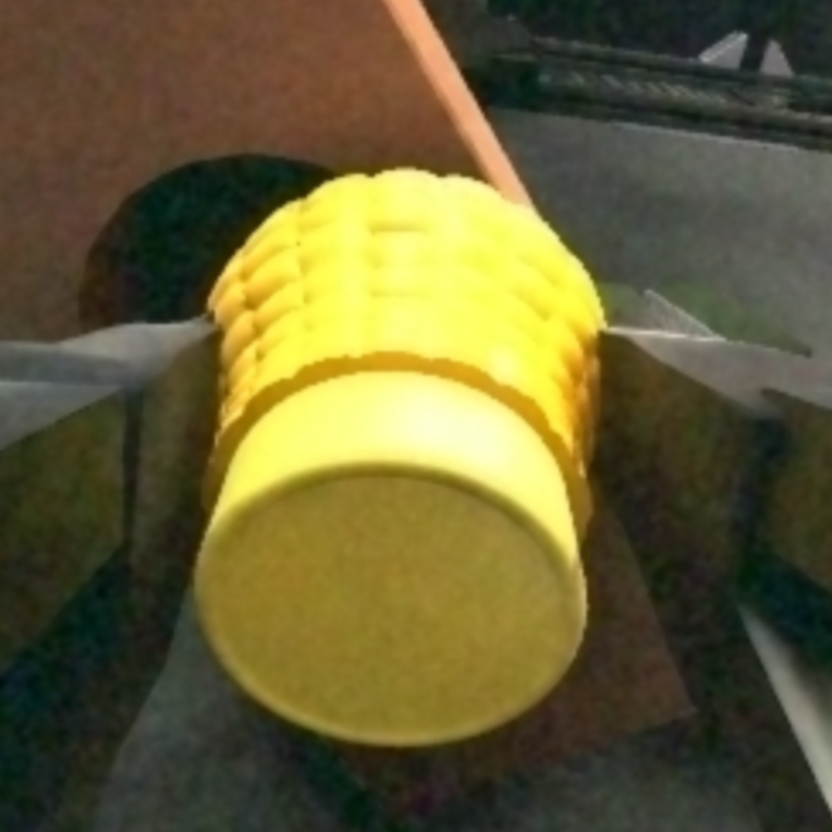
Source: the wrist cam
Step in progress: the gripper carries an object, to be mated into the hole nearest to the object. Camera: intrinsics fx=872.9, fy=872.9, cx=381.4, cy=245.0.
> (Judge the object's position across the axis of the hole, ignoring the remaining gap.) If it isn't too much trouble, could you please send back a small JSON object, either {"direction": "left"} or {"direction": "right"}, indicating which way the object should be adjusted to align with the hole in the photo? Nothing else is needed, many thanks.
{"direction": "left"}

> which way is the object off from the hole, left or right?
right

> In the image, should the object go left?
Yes

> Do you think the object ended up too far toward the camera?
Yes

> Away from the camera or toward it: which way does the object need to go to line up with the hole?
away
